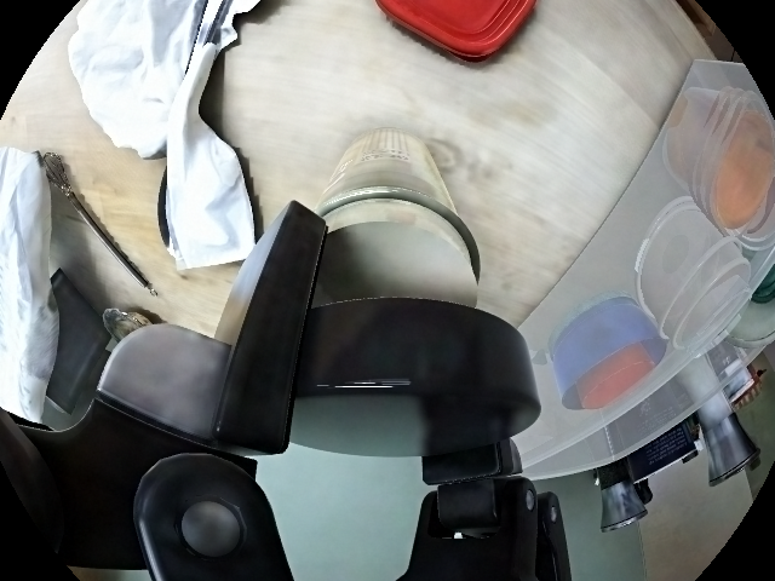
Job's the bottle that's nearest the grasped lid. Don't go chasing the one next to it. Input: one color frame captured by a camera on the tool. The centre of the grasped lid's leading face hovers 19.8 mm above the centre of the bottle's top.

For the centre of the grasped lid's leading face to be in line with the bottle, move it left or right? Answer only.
Left

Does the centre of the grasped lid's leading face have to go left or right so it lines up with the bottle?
Left

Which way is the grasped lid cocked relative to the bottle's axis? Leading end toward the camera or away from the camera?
Toward

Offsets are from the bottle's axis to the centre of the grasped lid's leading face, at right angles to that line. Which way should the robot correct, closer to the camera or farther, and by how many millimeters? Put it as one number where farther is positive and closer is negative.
+0.6 mm

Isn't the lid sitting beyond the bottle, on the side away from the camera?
No
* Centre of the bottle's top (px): (382, 307)
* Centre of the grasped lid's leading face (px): (393, 379)
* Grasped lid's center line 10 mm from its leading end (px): (393, 431)
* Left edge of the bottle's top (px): (289, 305)
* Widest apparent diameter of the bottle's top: 190 px
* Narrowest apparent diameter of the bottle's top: 141 px
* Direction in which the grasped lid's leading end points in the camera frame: [0.01, -0.76, 0.65]
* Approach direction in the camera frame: [0.01, -0.66, 0.75]
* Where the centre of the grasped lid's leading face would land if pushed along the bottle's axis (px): (393, 305)
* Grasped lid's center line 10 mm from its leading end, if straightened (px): (393, 429)
